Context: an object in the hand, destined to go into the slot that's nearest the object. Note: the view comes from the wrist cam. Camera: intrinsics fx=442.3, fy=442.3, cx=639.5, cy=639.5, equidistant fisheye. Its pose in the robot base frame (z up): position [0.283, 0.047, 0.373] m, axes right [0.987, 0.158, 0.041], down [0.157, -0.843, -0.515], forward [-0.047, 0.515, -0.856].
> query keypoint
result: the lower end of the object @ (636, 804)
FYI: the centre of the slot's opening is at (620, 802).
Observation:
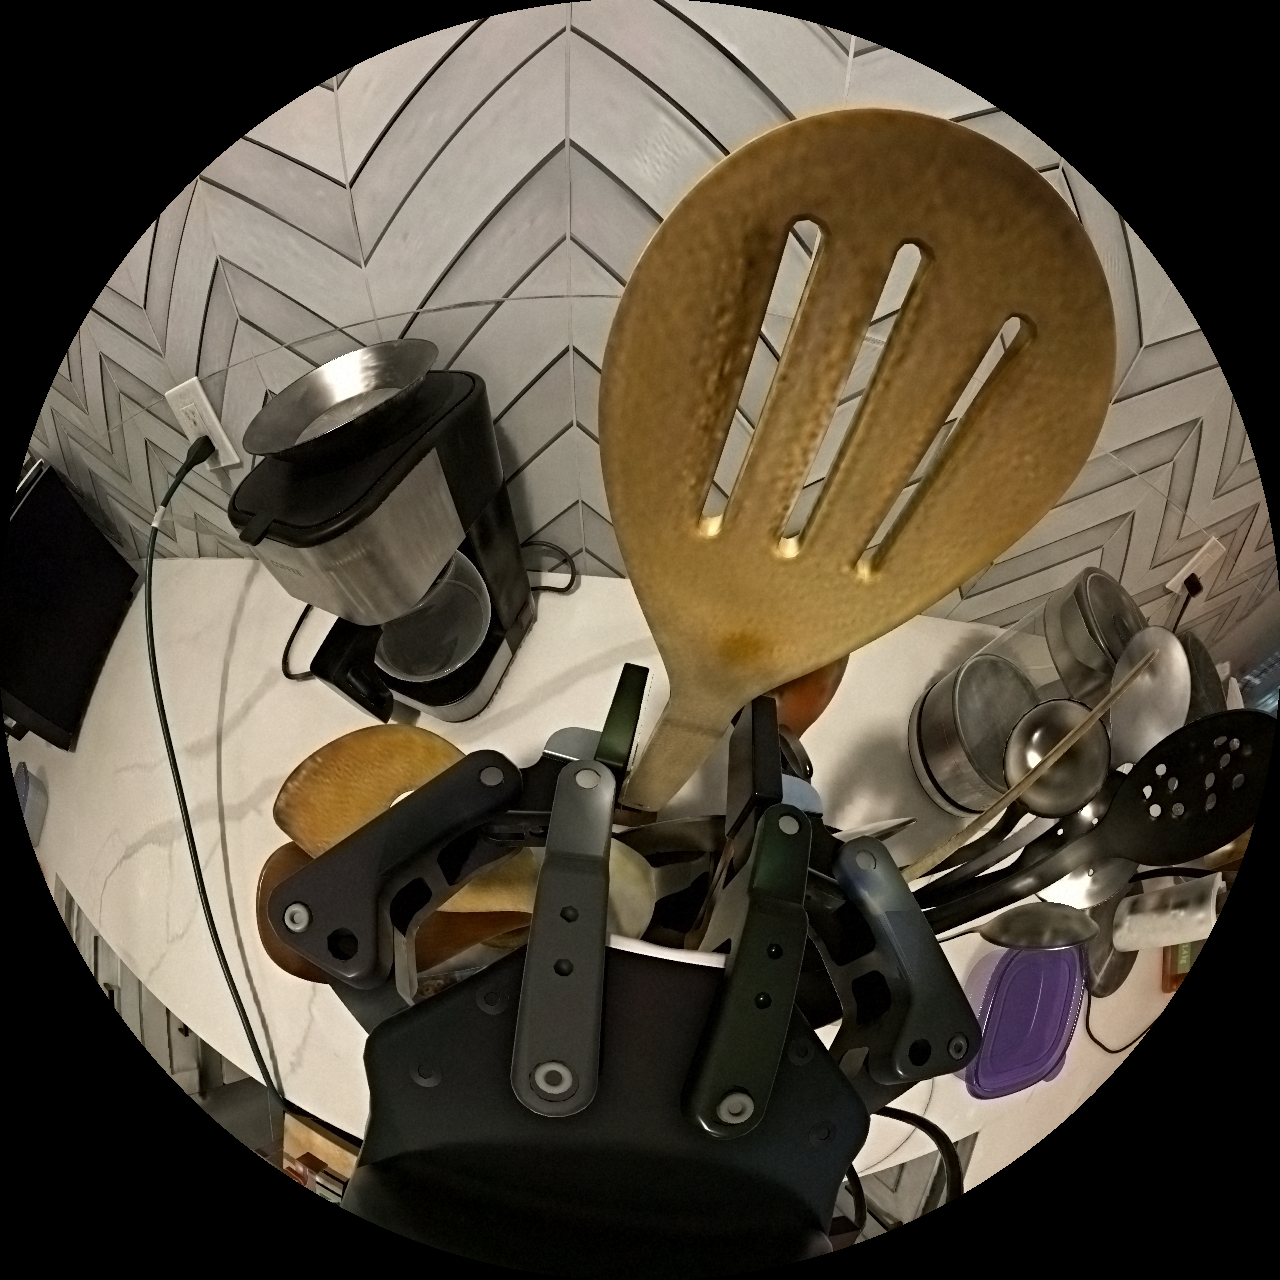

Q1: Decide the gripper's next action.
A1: Tilt the object's rear end 3° left, pivoting on its leading end. Roll it 5° counterclockwise, as seen from its rear end. Shift the object 10.7 mm left and 6.6 mm toward the top of the picture. Then push it straight in.

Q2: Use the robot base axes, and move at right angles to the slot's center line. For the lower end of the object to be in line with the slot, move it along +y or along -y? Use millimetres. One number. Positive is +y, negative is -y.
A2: 4.8

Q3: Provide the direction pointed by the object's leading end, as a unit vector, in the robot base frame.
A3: [-0.06, 0.00, -1.00]

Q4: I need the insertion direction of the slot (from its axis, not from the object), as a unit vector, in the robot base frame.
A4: [0.00, 0.00, -1.00]

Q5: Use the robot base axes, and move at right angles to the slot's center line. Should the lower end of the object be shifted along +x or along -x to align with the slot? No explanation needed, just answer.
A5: -x

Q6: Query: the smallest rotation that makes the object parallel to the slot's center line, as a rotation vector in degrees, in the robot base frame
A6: [0, -3, 0]
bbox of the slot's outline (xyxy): [597, 793, 642, 812]
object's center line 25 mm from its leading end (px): (640, 798)
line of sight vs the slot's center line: 10°
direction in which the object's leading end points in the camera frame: [-0.10, 0.50, 0.86]

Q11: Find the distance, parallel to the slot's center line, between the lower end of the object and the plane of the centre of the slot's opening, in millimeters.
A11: Hard to tell when looking along the axis: probably 0 to 33 mm. A side view would settle it.
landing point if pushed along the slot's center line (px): (635, 811)
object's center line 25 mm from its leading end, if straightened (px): (638, 797)
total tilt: 3°
